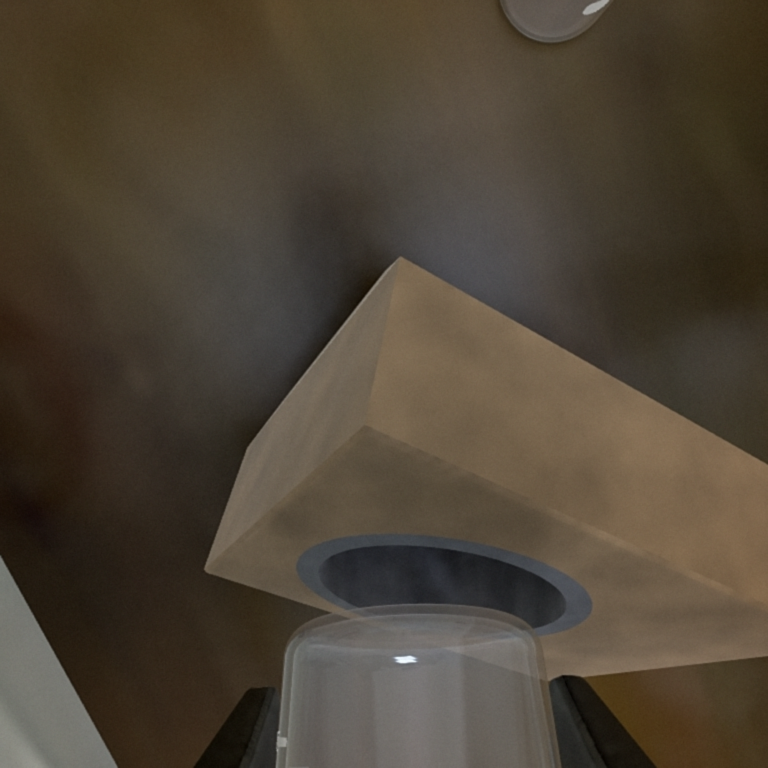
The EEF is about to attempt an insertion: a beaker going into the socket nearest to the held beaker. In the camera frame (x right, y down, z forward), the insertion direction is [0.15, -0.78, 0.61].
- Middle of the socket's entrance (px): [438, 595]
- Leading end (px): [411, 625]
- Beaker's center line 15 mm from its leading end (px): [415, 731]
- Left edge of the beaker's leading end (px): [295, 628]
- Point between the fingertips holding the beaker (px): [414, 704]
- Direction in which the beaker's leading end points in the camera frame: [-0.02, -0.83, 0.55]
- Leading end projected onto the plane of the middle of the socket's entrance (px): [415, 591]
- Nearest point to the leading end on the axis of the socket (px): [434, 629]
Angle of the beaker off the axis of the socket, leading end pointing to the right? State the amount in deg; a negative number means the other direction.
-10
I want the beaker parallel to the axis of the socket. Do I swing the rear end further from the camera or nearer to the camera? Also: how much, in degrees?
Nearer, 5 degrees
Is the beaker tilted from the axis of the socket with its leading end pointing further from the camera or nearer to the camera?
Nearer
